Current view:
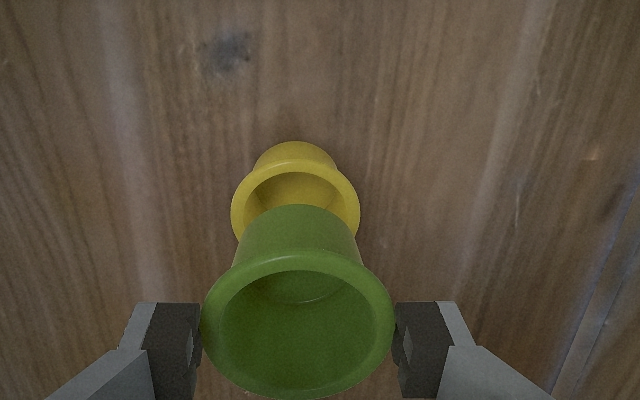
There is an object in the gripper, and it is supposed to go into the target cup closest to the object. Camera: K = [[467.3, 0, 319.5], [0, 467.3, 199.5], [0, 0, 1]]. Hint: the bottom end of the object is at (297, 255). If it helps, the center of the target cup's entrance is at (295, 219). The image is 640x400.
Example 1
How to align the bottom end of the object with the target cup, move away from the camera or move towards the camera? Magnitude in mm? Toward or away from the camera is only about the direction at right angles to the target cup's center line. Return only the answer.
away, 13.1 mm

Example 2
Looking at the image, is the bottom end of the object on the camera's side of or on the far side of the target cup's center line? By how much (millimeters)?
camera's side, 13.1 mm

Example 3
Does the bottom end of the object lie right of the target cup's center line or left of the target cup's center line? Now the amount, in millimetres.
right, 0.5 mm

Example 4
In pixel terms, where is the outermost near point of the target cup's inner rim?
(295, 171)

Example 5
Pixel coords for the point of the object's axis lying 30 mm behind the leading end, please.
(298, 318)

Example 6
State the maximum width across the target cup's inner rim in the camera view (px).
106 px

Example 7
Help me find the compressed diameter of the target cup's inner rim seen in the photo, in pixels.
89 px

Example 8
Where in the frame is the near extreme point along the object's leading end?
(297, 202)

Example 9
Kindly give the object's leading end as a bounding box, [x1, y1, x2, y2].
[237, 203, 357, 302]

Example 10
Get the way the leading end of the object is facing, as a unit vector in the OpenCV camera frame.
[-0.05, -0.47, 0.88]

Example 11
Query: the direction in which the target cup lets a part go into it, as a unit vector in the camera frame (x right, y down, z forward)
[-0.05, -0.49, 0.87]

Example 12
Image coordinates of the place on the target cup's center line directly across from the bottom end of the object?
(296, 286)

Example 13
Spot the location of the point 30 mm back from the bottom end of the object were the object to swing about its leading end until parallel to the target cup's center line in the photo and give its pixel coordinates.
(298, 321)

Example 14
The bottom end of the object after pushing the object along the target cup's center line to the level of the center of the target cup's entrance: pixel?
(296, 192)
